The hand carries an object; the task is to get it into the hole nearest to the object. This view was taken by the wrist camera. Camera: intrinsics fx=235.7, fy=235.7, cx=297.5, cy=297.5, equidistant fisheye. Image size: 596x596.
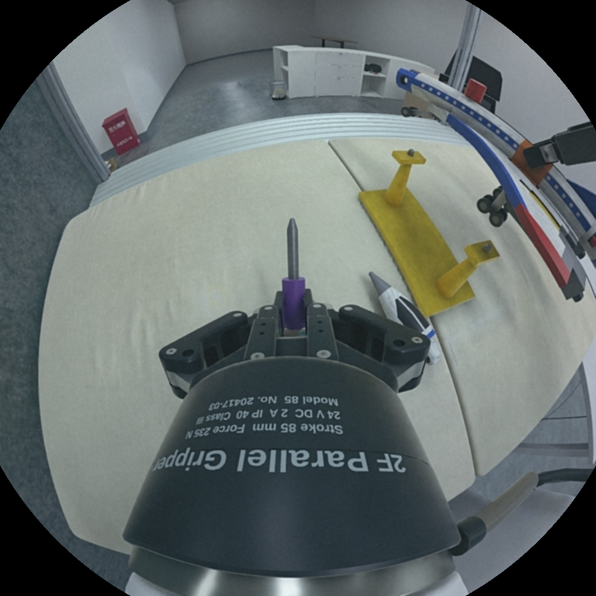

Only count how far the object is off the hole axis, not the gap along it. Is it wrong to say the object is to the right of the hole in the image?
Yes
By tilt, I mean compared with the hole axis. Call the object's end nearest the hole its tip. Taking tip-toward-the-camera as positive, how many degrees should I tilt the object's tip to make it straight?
9 degrees
